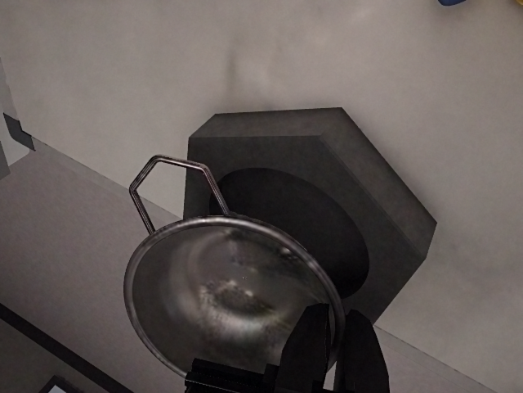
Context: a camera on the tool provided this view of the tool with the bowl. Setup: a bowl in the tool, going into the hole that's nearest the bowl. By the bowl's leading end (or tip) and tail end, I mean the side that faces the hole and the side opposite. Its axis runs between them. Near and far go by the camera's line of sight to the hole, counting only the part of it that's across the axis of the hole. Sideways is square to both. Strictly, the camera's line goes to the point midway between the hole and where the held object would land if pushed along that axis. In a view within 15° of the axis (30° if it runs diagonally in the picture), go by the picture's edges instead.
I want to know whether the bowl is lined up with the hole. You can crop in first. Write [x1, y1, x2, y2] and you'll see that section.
[160, 93, 460, 393]
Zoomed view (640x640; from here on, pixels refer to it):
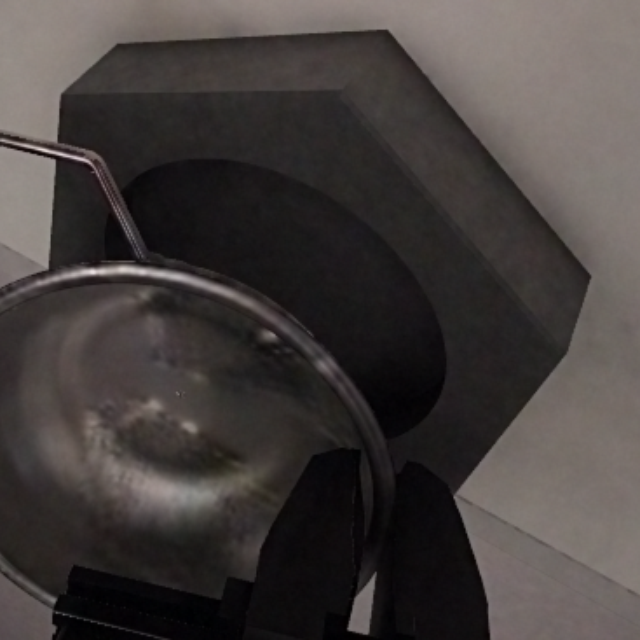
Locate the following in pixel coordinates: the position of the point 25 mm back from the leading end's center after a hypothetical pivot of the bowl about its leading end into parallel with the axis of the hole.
(124, 477)
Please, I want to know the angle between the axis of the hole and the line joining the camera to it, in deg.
52°
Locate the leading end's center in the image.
(181, 393)
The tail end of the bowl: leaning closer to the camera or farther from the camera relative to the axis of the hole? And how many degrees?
closer, 20°
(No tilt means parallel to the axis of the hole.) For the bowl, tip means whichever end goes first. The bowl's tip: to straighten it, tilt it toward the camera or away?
Toward, by 20°.
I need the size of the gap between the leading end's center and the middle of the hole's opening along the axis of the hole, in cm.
2.17 cm
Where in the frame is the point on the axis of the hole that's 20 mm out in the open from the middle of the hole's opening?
(222, 375)
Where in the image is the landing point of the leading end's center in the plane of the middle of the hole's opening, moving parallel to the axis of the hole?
(225, 329)
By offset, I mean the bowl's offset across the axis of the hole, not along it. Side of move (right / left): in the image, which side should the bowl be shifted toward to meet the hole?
Right
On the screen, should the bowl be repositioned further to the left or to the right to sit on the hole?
It should be repositioned further to the right.
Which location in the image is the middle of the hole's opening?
(262, 314)
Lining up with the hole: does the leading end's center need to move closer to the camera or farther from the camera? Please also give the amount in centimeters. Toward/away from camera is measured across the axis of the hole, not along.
closer, 1.31 cm
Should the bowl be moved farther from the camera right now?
No
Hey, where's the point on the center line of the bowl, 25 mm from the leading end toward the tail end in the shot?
(153, 465)
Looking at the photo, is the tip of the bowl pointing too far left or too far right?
It's pointing too far left.
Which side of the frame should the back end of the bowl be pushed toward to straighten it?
Left
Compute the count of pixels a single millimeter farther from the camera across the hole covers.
2.6
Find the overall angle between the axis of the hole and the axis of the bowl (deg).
22°
